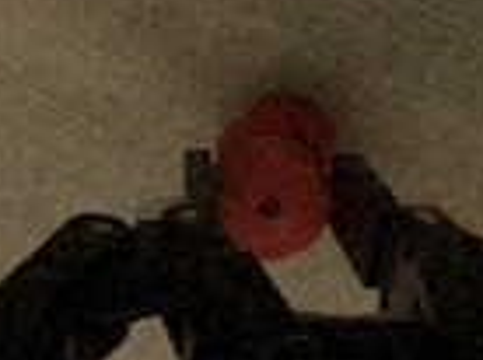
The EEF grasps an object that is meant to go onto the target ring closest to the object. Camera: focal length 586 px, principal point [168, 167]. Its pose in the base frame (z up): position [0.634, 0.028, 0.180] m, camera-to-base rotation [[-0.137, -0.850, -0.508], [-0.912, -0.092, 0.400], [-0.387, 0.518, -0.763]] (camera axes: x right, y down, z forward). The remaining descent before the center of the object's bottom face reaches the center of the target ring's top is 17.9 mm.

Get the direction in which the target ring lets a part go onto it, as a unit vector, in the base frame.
[0.00, 0.00, -1.00]
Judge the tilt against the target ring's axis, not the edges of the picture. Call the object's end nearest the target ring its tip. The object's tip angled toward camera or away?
away
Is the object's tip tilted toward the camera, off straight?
No.
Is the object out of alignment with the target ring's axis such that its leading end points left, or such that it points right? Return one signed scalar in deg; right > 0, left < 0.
-18
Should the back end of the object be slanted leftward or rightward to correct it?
It should be slanted leftward.
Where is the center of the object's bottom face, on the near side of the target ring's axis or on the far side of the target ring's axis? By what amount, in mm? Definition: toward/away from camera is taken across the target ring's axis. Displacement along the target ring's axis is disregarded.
Near side, 2.1 mm
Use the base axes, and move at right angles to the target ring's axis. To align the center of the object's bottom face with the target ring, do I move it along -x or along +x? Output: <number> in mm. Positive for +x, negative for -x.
-0.9
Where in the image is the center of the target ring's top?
[268, 164]
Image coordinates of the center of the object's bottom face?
[263, 193]
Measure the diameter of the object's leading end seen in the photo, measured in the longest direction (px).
121 px
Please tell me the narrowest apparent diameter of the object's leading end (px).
109 px
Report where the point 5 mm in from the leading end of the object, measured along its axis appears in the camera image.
[266, 200]
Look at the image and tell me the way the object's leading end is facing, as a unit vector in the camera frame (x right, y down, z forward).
[-0.03, -0.34, 0.94]
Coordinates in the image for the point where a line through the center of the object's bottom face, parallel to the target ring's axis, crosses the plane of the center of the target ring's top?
[277, 163]
